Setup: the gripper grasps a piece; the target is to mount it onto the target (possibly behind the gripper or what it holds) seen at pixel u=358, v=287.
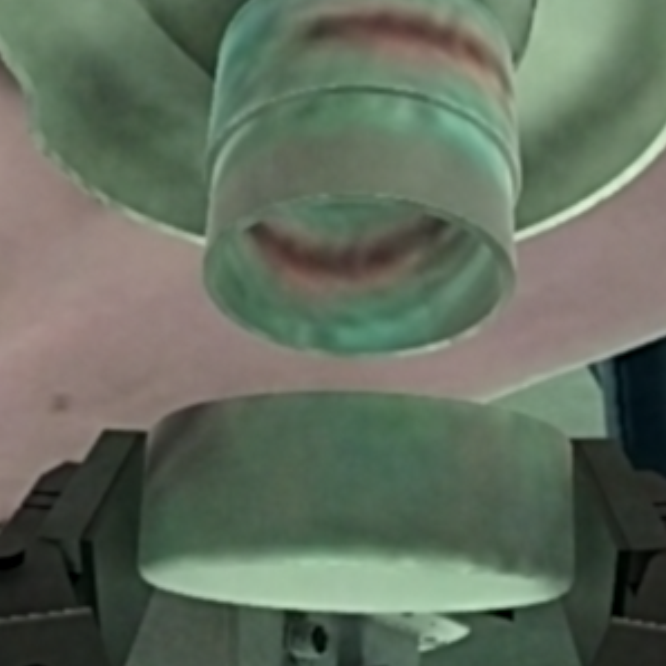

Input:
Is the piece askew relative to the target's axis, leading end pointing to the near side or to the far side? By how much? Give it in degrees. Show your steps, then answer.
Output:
Leading end at (359, 449)
10 mm back along its center line: (357, 523)
If it were straight, that would be at (357, 520)
The difference has a component of 3.8 px to the far side
At about 2.47 px/mm, that's 3.8 / 2.47 = 1.5 mm
Its rear end leans asin(1.5 / 10) = 9° that way, so its leading end points to the near side
Final answer: Near side, 9°
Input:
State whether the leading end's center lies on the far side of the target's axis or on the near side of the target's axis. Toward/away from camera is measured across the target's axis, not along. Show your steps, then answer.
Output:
Leading end at (359, 449), target at (358, 287)
Gap along the axis ≈ 25.9 mm
Pushed straight on, it lands at (364, 280)
Its miss has a component of 6.8 px to the near side
Scale that way ≈ 3.57 px/mm
Offset = 6.8 / 3.57 = 1.9 mm
Final answer: Near side
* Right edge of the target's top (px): (516, 291)
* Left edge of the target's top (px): (200, 282)
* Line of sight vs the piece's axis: 76°
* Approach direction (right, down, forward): [0.02, -0.84, 0.55]
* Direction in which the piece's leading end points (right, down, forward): [0.03, -0.91, 0.41]
